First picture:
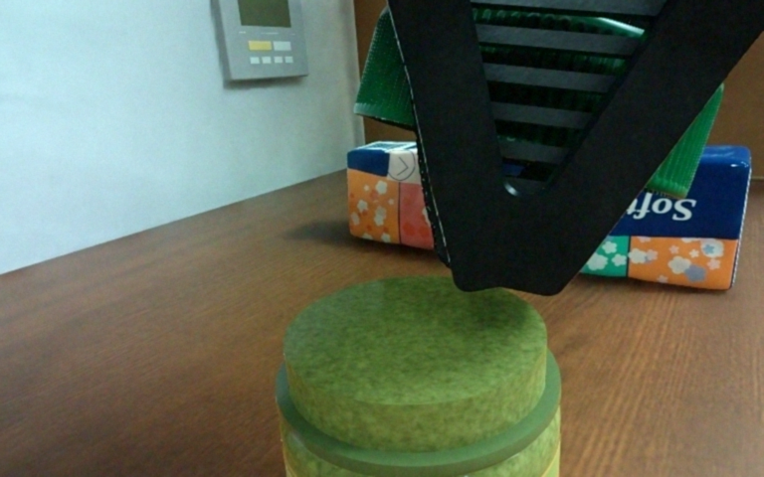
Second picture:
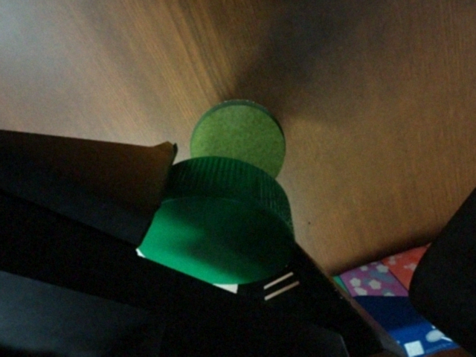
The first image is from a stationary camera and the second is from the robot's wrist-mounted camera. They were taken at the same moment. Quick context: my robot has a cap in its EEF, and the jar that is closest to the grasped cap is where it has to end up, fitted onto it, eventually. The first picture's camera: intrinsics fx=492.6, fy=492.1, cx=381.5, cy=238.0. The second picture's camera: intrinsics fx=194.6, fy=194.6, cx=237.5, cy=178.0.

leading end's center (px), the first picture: (507, 154)
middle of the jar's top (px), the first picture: (411, 323)
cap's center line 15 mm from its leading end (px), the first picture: (530, 81)
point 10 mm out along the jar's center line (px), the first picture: (409, 283)
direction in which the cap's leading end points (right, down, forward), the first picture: [-0.25, 0.95, 0.20]
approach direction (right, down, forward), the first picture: [0.07, 0.95, 0.32]
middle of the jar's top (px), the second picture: (238, 155)
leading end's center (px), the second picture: (219, 213)
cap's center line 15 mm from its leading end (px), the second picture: (215, 240)
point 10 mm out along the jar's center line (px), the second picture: (238, 159)
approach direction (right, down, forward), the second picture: [-0.01, -0.35, 0.94]
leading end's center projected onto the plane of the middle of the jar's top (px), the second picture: (224, 184)
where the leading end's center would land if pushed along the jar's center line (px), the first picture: (506, 314)

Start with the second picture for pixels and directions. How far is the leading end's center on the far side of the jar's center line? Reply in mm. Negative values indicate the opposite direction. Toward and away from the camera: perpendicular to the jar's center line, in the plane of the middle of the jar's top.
20.4

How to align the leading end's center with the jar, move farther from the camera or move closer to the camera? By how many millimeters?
20.4 mm closer

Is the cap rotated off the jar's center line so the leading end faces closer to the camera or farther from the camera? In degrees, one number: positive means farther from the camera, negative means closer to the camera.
-20

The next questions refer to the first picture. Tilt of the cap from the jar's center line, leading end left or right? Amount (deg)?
18° left

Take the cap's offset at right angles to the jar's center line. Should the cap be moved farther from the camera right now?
No

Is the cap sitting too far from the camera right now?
Yes
